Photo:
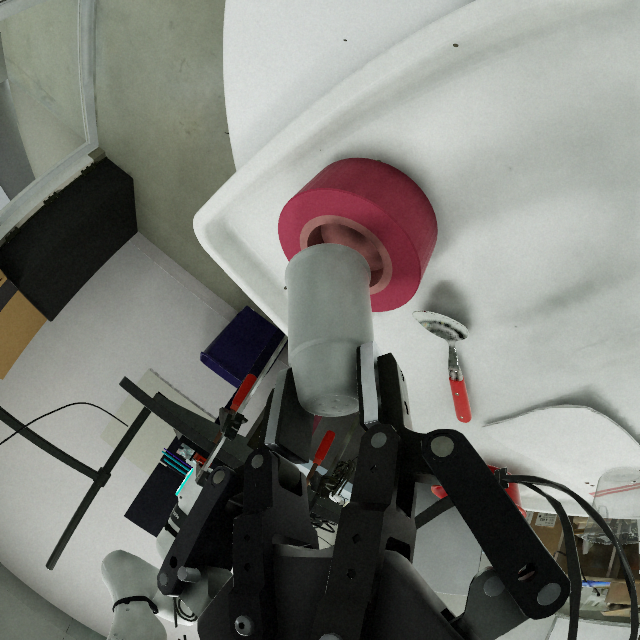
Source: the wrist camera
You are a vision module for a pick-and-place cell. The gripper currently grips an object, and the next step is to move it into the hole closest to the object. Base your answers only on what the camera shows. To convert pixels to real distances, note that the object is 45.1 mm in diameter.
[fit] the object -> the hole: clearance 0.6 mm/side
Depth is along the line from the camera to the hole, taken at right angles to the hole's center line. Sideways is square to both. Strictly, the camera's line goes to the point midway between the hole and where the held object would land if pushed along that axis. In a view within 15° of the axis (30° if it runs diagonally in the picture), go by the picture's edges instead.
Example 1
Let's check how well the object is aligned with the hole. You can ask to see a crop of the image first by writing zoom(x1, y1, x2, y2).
zoom(140, 170, 410, 440)
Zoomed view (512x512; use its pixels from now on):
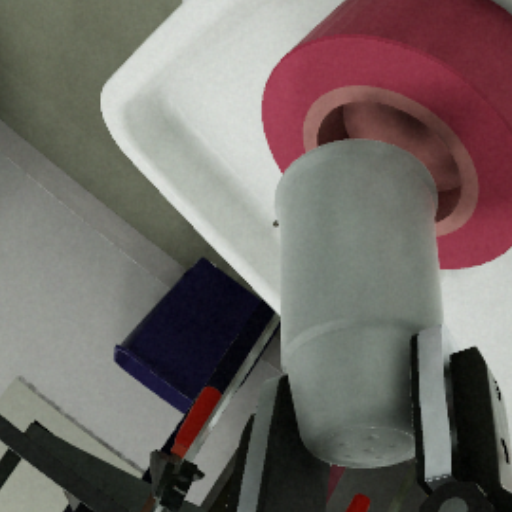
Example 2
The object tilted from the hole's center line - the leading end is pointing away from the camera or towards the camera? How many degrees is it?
away, 16°
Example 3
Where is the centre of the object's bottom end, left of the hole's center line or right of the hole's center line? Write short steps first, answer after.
Leading end at [356, 201], hole at [386, 167]
Gap along the axis ≈ 15.7 mm
Pushed straight in, it lands at [380, 166]
Its miss has a component of 5.7 px left
Scale that way ≈ 3.43 px/mm
Offset = 5.7 / 3.43 = 1.7 mm
=> left
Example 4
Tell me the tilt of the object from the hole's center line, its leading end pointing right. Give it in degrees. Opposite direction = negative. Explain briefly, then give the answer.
Leading end at [356, 201]
50 mm back along its center line: [364, 355]
If it were straight, that would be at [259, 342]
The difference has a component of 91.8 px right
At about 4.33 px/mm, that's 91.8 / 4.33 = 21.2 mm
Its back end leans asin(21.2 / 50) = 25° that way, so its leading end points left
=> -25
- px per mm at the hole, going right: 3.4
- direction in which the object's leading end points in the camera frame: [-0.02, -0.78, 0.63]
